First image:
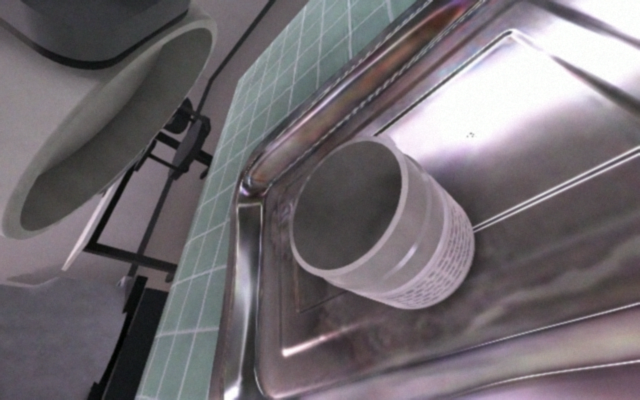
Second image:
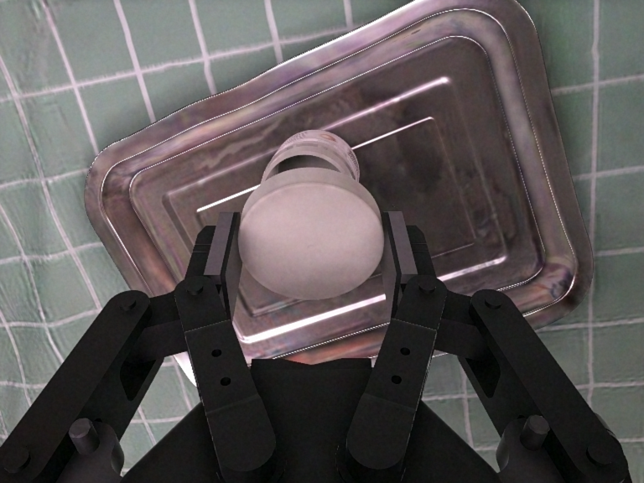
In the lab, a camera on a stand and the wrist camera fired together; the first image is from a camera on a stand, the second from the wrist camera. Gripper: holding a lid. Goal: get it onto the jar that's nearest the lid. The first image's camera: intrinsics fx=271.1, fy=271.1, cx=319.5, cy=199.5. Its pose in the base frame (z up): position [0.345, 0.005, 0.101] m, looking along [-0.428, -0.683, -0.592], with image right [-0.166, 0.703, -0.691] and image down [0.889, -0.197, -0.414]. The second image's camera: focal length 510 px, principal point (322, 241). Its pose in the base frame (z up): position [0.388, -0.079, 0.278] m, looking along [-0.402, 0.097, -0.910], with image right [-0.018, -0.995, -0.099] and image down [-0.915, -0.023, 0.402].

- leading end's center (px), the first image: (134, 128)
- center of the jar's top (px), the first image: (338, 200)
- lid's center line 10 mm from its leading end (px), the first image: (83, 91)
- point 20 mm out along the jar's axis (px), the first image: (289, 169)
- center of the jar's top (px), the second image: (306, 198)
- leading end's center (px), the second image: (311, 228)
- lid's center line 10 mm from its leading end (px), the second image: (311, 245)
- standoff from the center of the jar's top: 53 mm
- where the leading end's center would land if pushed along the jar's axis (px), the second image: (324, 186)
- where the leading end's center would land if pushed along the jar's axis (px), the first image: (315, 222)

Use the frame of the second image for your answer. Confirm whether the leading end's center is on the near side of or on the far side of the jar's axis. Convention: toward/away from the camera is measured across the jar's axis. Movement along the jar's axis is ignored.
near side

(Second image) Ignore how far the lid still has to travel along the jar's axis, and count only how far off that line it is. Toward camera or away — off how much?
8 mm toward the camera.

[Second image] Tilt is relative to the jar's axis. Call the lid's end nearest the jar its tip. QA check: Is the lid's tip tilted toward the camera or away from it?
The tip is tilted 11° toward the camera.

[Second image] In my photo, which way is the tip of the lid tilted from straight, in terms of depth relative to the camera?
Toward the camera

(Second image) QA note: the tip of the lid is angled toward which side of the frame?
Left

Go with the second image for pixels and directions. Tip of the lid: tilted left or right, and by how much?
Left by 10°
